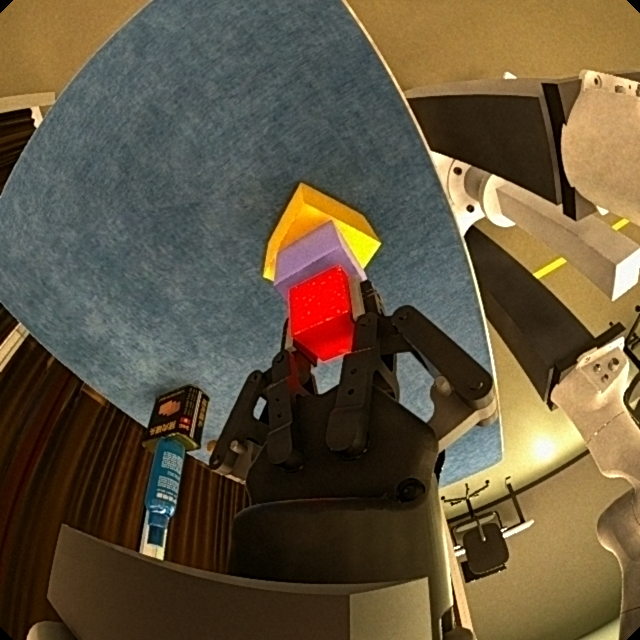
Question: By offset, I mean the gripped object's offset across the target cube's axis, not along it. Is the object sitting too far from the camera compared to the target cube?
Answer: No
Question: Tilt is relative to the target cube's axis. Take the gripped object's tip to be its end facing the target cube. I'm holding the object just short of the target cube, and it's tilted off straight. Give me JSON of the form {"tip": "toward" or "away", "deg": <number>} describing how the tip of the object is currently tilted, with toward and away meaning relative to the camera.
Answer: {"tip": "toward", "deg": 14}
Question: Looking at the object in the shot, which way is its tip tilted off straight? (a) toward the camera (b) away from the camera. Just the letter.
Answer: a
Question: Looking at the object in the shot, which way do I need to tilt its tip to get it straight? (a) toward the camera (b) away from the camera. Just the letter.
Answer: b
